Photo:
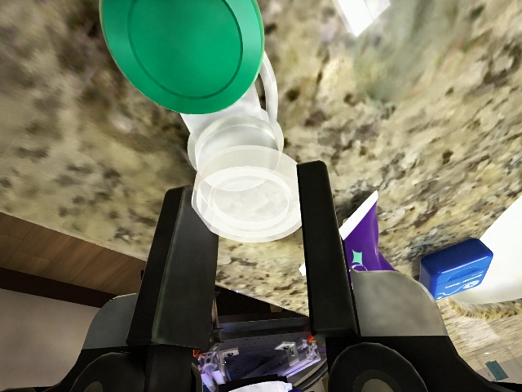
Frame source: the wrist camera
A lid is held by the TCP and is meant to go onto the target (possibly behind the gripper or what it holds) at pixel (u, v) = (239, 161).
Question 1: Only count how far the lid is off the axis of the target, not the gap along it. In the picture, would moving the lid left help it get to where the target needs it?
Yes
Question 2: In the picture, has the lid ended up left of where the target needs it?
No
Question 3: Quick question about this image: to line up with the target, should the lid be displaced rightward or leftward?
It should be displaced leftward.
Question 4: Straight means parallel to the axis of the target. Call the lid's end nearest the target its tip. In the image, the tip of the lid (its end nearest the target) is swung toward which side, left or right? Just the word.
right
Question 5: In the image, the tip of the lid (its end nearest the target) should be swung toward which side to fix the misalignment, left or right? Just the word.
left
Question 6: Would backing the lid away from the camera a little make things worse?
Yes
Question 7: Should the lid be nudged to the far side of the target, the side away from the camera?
No
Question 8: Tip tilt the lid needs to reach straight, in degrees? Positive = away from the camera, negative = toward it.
+3°
